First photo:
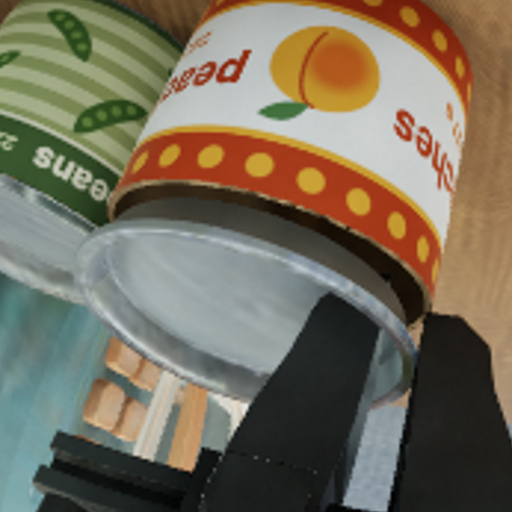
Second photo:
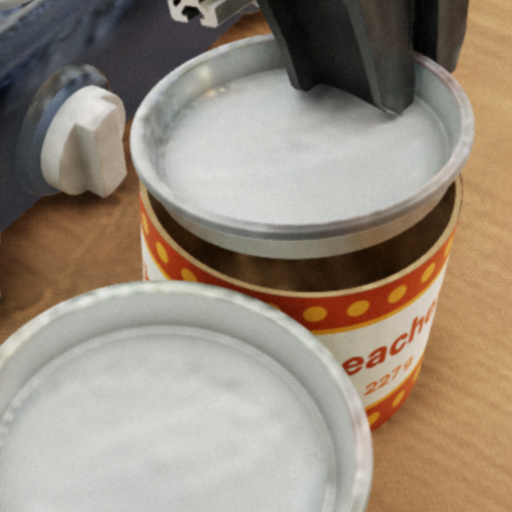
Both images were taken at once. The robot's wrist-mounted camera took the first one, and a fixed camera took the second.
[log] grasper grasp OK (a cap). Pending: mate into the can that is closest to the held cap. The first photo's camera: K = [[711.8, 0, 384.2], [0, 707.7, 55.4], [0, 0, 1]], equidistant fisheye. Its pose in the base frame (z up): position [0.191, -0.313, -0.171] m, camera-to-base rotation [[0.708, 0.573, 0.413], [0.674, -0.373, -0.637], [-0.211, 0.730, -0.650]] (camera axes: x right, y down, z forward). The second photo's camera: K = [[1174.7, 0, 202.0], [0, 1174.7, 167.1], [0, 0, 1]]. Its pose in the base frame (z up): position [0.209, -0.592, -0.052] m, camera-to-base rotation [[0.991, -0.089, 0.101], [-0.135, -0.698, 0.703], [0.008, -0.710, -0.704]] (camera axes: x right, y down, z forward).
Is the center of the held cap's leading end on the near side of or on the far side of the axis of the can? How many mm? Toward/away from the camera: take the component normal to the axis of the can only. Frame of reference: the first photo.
far side, 0.8 mm
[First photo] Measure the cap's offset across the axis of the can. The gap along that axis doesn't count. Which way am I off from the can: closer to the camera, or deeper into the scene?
Deeper into the scene.
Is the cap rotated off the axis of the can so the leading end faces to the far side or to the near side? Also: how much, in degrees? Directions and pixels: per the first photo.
far side, 9°
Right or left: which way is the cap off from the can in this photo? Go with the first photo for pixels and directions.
It's off to the left.
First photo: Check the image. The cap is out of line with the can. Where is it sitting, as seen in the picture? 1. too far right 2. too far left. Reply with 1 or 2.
2
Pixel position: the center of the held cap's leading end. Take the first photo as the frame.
[251, 299]
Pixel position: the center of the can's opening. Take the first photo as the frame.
[264, 272]
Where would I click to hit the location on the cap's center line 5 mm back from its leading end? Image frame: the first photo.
[243, 320]
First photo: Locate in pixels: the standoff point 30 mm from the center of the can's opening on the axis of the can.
[217, 415]
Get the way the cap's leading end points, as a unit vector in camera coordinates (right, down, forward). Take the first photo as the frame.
[0.18, -0.62, 0.76]
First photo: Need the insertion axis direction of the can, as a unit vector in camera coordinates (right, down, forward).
[0.21, -0.73, 0.65]
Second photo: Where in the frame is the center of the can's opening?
[299, 174]
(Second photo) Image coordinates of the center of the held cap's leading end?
[301, 157]
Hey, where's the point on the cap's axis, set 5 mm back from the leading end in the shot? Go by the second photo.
[300, 137]
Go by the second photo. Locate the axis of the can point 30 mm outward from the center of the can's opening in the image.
[310, 60]
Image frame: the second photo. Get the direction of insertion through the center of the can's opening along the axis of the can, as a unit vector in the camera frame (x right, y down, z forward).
[-0.01, 0.71, 0.70]
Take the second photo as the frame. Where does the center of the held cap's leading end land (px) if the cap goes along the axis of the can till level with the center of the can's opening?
[299, 178]
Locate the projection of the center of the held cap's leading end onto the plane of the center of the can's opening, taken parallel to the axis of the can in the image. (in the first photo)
[260, 272]
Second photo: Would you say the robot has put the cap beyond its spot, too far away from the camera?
No
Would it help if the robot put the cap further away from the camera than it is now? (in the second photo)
Yes
